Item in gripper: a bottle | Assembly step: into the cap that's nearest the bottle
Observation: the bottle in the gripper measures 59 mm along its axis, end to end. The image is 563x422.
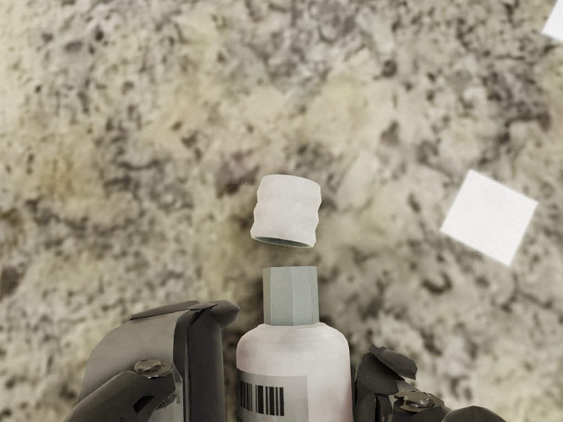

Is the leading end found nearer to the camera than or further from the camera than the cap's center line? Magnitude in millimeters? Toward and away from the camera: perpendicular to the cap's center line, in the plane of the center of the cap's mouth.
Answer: Unclear from this view: somewhere between 12.0 mm nearer and 1.0 mm further. I'd look again from closer, or from another side.
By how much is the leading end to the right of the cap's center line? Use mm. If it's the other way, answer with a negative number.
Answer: +3.4
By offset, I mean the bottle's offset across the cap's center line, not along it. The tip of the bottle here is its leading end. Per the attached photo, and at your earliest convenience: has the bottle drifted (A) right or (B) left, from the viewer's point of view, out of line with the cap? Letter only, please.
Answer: A
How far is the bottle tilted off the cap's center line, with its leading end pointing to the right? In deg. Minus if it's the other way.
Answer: -10.5
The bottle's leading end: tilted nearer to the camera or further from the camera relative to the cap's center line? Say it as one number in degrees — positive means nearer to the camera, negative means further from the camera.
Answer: +0.2
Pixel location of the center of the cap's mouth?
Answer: (282,242)
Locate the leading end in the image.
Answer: (289,267)
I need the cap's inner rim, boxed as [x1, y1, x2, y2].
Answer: [254, 236, 310, 246]
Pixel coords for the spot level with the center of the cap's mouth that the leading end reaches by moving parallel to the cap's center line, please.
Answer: (293,242)
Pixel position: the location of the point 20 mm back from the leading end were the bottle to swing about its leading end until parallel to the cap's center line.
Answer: (279,335)
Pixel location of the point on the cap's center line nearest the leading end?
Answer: (278,266)
